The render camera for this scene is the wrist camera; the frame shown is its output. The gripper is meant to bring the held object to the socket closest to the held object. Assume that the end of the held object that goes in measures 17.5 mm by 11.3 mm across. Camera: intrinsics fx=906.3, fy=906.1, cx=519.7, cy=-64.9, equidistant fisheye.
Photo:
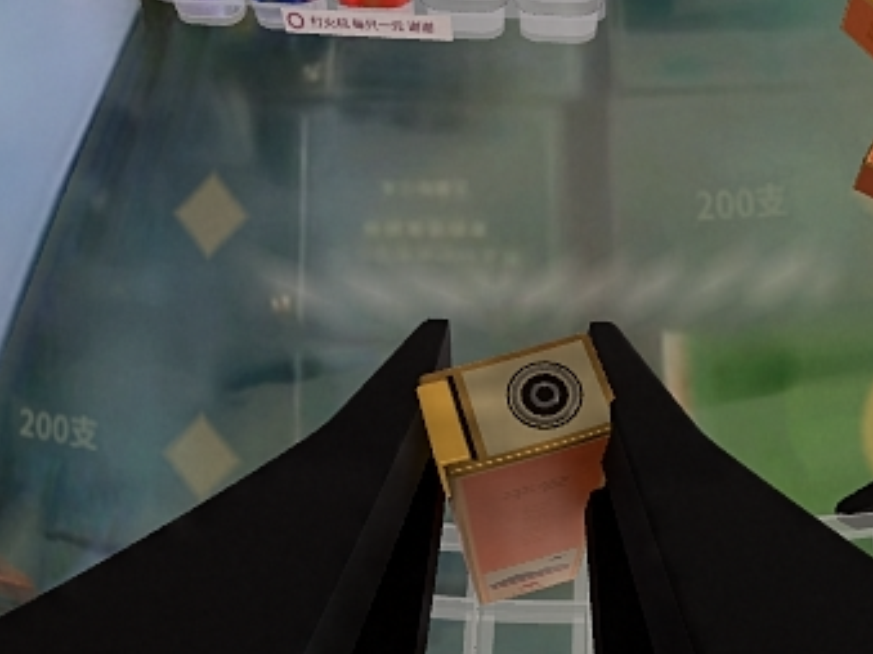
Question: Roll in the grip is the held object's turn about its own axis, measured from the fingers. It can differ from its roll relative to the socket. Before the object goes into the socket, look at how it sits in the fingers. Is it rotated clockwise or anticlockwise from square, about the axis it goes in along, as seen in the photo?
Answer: It's rotated anticlockwise from square.

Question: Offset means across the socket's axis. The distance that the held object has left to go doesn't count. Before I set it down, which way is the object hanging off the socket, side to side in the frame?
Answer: Left

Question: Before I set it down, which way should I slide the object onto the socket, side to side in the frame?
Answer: Right

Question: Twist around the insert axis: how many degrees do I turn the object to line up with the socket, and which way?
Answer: 19°, clockwise

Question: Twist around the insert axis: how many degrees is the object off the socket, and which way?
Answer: 19°, counterclockwise

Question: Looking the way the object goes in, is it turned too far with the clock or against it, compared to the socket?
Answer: Against it
